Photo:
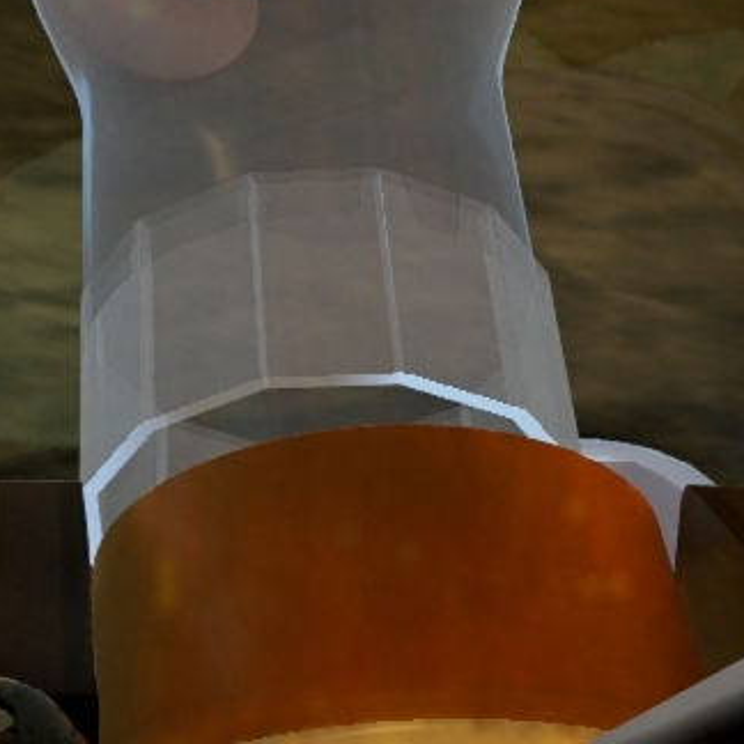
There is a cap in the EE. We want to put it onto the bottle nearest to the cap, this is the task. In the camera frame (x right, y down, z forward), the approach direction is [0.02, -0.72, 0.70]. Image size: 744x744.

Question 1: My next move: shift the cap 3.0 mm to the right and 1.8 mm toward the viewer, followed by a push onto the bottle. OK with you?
No. That move goes the wrong way. Swing the cap's tail end 4 degrees toward the viewer, pivoting on its leading end. Shift the cap 3.0 mm to the left and 1.8 mm toward the viewer. Then push it straight on.
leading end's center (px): (374, 566)
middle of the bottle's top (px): (331, 519)
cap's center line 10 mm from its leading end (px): (387, 686)
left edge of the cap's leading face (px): (93, 587)
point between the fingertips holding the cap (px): (368, 583)
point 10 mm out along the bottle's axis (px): (341, 630)
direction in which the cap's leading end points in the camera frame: [-0.01, -0.77, 0.64]
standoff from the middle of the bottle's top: 3.5 mm
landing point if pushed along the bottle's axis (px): (370, 528)
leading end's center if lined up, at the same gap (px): (334, 557)
